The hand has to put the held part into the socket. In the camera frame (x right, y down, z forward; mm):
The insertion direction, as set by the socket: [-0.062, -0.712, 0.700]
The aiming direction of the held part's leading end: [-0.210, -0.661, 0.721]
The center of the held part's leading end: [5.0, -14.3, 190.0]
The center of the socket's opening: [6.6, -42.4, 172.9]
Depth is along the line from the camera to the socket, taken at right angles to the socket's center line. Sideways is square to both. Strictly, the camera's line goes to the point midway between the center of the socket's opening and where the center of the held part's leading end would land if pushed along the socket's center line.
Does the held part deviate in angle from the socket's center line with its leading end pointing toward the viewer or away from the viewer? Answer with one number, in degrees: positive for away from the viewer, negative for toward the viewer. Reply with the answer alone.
2
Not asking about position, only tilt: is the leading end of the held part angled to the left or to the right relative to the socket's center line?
Left
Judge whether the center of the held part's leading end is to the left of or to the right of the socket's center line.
Left
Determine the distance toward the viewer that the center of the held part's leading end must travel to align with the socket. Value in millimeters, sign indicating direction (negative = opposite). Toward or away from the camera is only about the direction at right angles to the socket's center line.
31.4
